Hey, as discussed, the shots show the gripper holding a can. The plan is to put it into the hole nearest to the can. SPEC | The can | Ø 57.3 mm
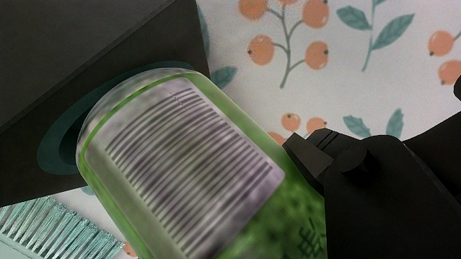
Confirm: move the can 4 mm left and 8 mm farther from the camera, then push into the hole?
Not yet. Swing the can's rear end 11° farther from the camera, pivoting on its leading end. Then make that move, and push it straight in.
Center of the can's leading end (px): (147, 117)
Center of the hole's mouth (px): (136, 121)
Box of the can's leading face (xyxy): [76, 65, 194, 160]
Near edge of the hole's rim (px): (109, 93)
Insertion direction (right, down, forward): [-0.66, -0.75, 0.07]
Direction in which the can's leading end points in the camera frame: [-0.69, -0.68, 0.24]
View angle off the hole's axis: 68°
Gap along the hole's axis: 5 mm
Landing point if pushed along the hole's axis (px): (141, 109)
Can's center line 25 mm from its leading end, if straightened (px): (187, 163)
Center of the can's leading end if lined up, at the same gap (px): (143, 128)
